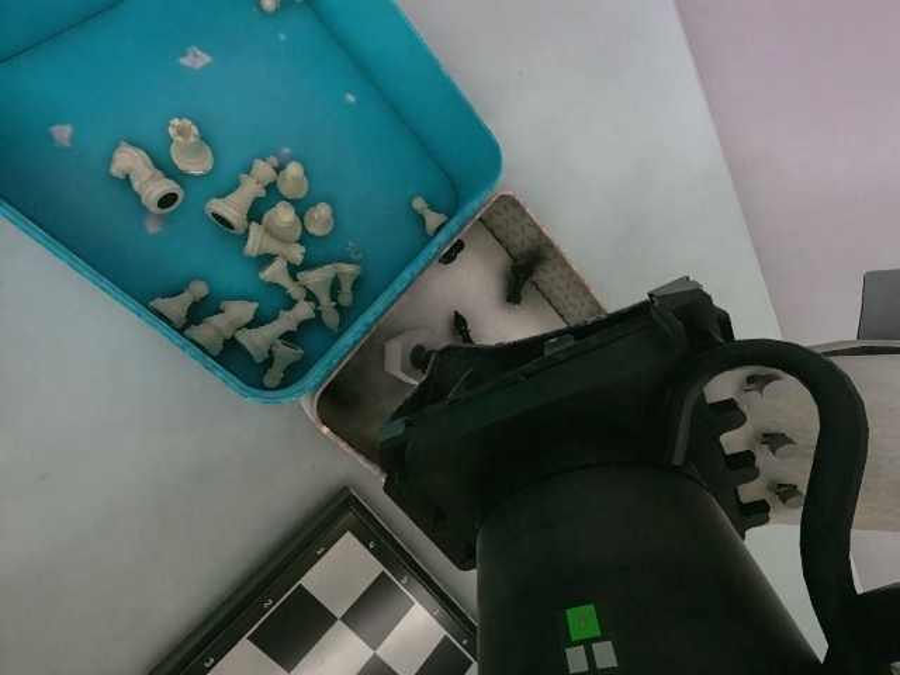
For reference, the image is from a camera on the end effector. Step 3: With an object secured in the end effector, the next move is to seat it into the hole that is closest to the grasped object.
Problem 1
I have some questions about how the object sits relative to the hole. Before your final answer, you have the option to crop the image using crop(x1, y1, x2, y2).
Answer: crop(350, 280, 500, 430)
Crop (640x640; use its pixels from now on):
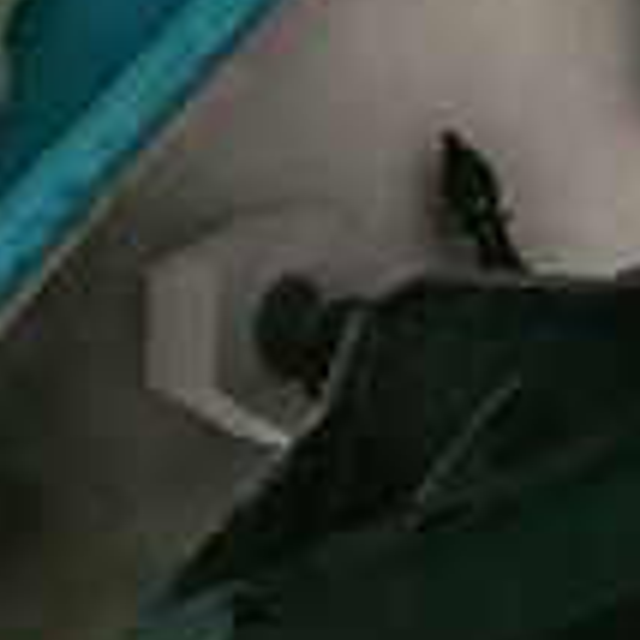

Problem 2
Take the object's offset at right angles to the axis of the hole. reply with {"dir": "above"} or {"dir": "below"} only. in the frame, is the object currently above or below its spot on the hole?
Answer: {"dir": "below"}

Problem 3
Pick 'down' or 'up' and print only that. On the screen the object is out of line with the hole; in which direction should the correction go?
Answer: up

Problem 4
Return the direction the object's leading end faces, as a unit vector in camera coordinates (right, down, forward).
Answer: [-0.50, 0.04, 0.86]

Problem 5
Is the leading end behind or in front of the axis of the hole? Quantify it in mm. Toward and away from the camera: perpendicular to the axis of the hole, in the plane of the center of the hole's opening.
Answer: 5 mm behind

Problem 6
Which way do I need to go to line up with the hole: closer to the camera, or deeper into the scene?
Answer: Closer to the camera.

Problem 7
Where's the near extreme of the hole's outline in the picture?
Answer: (254, 325)

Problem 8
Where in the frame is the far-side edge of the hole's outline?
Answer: (371, 333)

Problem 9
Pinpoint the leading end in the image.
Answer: (346, 355)

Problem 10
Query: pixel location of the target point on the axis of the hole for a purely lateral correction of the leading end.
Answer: (316, 329)

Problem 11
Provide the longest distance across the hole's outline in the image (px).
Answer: 127

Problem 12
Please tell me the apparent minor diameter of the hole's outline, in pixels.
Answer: 117

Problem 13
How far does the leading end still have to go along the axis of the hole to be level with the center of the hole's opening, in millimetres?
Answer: 1 mm

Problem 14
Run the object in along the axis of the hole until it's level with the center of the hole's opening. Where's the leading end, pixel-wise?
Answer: (344, 355)

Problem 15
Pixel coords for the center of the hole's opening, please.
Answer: (314, 329)

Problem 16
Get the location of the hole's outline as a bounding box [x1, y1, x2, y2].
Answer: [254, 266, 371, 393]

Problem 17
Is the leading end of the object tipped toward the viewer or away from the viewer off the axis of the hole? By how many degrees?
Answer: Hard to tell from this view: probably between 18.0° toward and 13.0° away. A closer look or another angle would help.

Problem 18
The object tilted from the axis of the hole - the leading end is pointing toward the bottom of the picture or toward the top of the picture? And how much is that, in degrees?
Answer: Hard to tell from this view: probably between 19.0° up and 11.0° down. I'd look again from closer, or from another side.
